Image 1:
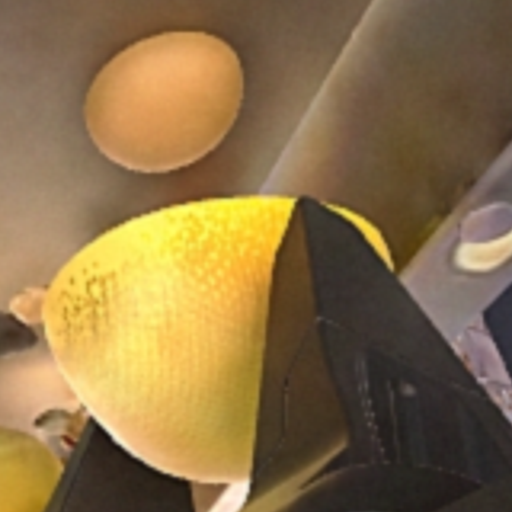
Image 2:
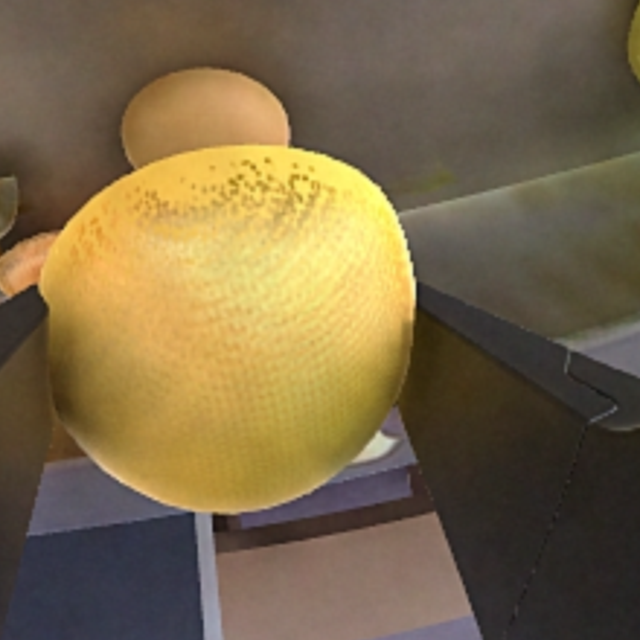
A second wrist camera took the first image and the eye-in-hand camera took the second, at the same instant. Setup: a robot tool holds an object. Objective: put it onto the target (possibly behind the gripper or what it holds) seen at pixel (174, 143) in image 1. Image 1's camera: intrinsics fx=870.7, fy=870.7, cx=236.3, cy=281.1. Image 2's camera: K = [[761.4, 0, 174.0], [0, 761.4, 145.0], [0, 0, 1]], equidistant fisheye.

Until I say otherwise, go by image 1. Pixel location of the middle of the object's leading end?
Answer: [225, 296]
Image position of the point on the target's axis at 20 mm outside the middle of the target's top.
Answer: [195, 226]
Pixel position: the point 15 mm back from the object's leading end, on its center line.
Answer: [247, 376]
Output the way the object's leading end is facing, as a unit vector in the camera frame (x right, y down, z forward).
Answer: [-0.24, -0.84, 0.49]
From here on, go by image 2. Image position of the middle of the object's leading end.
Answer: [232, 310]
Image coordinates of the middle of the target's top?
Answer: [211, 167]
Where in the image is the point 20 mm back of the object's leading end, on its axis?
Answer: [241, 420]
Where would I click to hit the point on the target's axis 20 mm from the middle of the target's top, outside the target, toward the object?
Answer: [222, 236]
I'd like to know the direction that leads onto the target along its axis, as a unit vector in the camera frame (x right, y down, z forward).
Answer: [-0.05, -0.54, 0.84]
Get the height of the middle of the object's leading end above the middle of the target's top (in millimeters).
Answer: 34.6
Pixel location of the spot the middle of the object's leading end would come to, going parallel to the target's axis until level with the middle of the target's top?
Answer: [212, 178]
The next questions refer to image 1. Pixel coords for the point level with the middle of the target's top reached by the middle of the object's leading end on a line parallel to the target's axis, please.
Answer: [186, 145]
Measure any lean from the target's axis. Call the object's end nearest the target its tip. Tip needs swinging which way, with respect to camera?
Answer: Away from the camera.
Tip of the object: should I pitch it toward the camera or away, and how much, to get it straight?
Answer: Away, 4°
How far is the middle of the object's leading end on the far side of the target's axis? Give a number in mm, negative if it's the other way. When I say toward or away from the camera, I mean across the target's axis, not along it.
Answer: +1.4
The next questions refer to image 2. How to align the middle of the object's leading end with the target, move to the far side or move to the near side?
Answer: Near side
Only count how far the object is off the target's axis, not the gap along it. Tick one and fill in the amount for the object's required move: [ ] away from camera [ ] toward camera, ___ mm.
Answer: Toward camera, 2.4 mm
